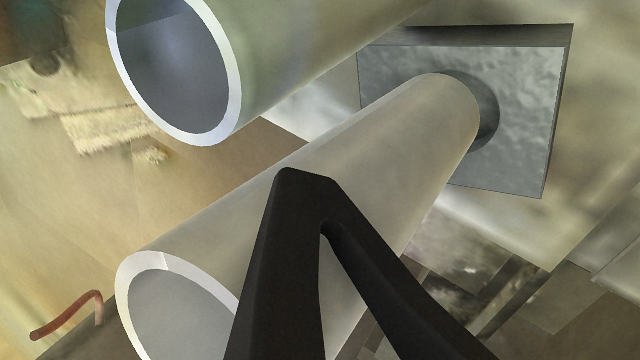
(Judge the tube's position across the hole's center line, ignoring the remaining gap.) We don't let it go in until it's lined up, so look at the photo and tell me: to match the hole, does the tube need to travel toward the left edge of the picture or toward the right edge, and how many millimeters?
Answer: Toward the right edge, 7 mm

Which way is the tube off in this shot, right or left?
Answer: It's off to the left.

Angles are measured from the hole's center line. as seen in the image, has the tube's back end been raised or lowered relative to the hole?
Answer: it's been raised.

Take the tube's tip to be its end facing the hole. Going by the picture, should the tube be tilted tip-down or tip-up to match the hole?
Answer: tip-up

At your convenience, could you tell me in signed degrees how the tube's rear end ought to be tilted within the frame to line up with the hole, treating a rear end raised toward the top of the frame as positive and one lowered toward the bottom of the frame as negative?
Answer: -8.1°
